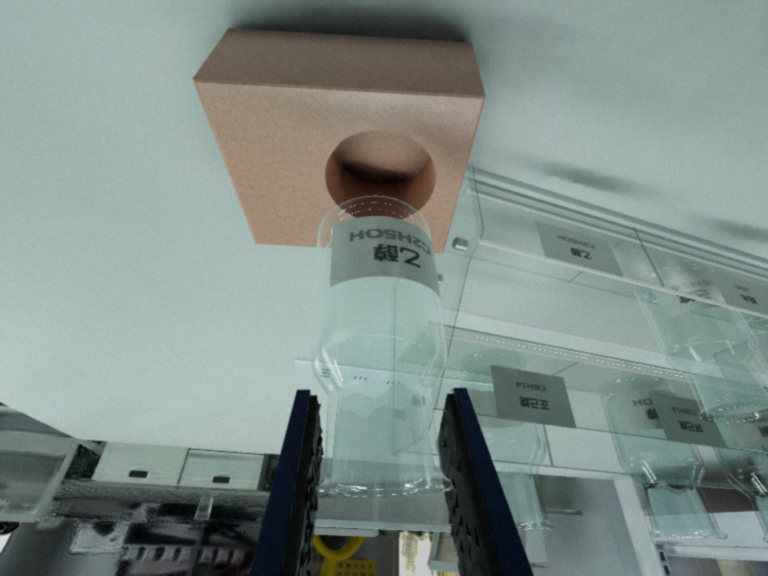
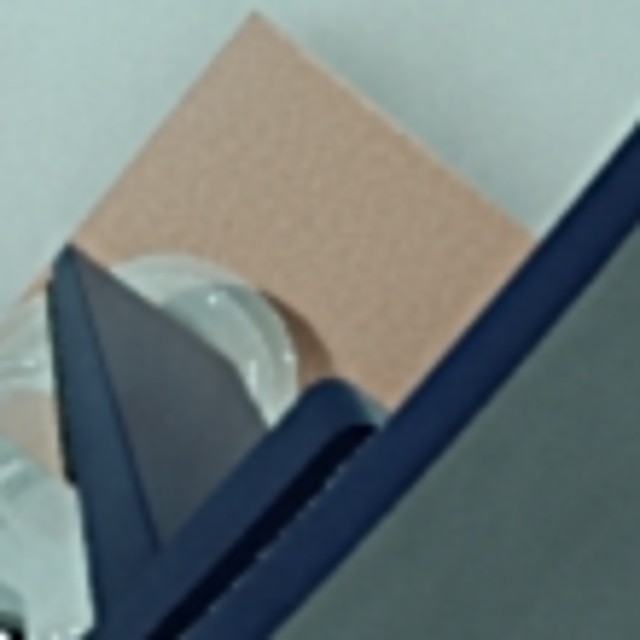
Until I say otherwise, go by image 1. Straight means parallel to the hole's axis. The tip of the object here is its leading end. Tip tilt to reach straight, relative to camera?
3° away from the camera.

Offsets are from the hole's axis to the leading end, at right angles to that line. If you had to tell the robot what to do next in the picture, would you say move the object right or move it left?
I'd say move it right.

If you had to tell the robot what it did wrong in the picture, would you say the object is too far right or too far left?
I'd say it's too far left.

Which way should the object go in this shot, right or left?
It should go right.

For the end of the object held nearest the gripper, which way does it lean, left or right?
right

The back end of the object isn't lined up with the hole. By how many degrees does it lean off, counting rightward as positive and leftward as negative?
+5°

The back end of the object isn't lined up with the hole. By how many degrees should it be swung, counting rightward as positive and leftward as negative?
-5°

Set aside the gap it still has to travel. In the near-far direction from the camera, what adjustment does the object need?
Move it nearer the camera.

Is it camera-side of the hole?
No.

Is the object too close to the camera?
No.
